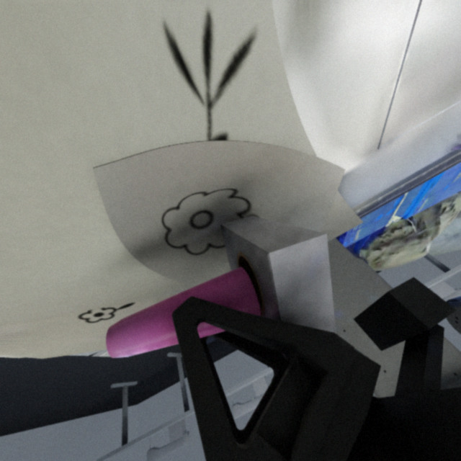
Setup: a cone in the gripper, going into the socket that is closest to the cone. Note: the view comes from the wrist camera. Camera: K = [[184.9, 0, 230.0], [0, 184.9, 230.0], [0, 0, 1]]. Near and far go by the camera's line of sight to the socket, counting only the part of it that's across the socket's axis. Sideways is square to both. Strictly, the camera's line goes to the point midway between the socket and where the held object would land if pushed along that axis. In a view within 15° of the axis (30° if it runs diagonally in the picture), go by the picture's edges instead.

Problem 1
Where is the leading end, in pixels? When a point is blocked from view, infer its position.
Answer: (248, 293)
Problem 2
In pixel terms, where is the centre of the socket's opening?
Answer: (249, 282)
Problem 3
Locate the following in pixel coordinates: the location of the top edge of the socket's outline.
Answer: (239, 256)
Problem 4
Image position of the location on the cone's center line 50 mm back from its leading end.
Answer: (174, 319)
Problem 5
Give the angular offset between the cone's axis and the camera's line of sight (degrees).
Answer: 77°
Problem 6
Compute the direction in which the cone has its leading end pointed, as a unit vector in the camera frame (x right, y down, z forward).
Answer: [0.94, -0.25, 0.23]
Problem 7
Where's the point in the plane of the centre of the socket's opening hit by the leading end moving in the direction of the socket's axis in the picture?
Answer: (252, 291)
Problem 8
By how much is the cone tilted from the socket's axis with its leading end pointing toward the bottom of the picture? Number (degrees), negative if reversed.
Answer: +1
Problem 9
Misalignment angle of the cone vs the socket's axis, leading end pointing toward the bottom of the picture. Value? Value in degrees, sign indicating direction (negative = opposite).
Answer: +1
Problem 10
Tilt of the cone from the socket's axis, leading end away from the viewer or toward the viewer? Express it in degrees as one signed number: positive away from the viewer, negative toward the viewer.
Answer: 0
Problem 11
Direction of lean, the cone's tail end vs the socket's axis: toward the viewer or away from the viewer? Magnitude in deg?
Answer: 0°
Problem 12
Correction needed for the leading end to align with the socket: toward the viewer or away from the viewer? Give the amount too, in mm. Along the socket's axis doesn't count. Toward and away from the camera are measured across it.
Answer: Hard to tell from this view: somewhere between 3.0 mm toward and 10.0 mm away. I'd look again from closer, or from another side.
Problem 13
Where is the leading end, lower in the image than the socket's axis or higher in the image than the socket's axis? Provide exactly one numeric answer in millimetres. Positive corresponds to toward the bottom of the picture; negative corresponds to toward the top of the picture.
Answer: +6.4
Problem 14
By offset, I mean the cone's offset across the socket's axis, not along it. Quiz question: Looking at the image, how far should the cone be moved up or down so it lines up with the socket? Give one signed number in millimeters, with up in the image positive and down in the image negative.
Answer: +6.4 mm
